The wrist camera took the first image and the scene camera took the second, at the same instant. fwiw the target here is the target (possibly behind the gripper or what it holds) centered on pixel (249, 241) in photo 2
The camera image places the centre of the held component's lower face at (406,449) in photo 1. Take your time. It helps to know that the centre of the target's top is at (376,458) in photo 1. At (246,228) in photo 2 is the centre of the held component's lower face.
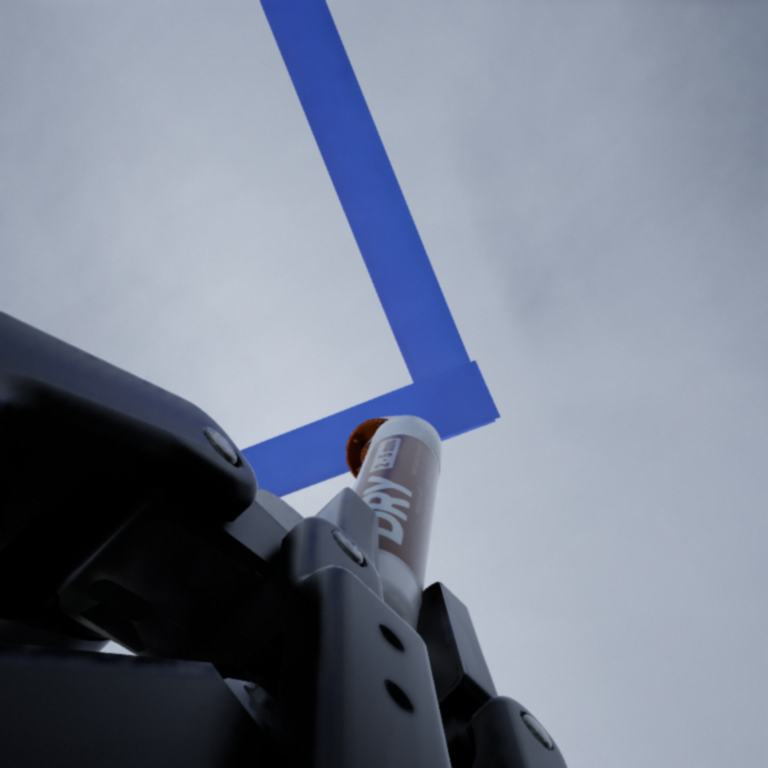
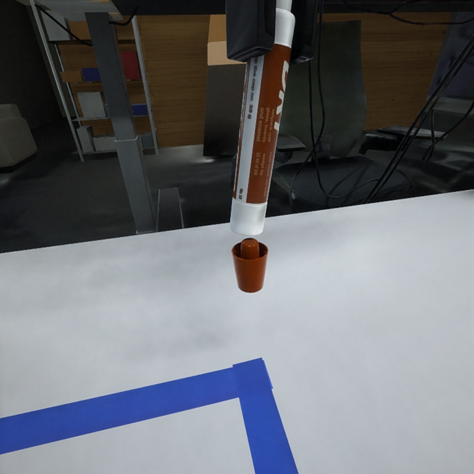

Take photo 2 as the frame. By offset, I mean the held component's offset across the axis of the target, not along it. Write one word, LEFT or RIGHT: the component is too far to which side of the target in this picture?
LEFT

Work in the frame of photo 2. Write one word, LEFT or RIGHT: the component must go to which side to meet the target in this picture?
RIGHT

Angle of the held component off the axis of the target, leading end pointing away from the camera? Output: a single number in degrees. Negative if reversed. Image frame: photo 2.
-5

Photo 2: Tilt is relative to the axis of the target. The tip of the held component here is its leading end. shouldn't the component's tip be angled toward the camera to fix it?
no

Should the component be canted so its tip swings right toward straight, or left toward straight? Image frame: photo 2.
Right

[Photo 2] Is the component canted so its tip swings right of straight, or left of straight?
Left

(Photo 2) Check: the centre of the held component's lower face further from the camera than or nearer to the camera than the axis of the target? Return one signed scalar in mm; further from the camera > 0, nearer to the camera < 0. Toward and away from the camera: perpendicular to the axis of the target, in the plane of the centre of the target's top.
+9

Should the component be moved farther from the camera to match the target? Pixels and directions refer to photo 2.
No

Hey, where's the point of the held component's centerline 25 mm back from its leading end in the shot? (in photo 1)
(398,482)

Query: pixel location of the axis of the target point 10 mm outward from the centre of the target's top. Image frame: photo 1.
(367,465)

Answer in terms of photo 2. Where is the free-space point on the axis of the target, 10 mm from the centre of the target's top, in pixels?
(249,224)

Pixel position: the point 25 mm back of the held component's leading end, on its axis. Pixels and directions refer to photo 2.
(252,183)

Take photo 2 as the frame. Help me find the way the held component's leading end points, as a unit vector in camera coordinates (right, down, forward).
[-0.10, 0.89, 0.43]

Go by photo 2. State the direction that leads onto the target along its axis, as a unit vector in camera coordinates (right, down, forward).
[0.04, 0.86, 0.50]

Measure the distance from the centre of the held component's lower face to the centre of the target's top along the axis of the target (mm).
3

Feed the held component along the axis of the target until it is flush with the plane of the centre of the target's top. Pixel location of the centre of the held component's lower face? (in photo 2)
(246,233)

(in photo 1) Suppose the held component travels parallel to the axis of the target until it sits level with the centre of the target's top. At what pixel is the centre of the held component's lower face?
(408,447)

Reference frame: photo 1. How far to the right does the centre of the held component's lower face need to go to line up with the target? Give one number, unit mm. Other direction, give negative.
-8

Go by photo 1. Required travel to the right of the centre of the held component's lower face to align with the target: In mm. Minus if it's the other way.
-8
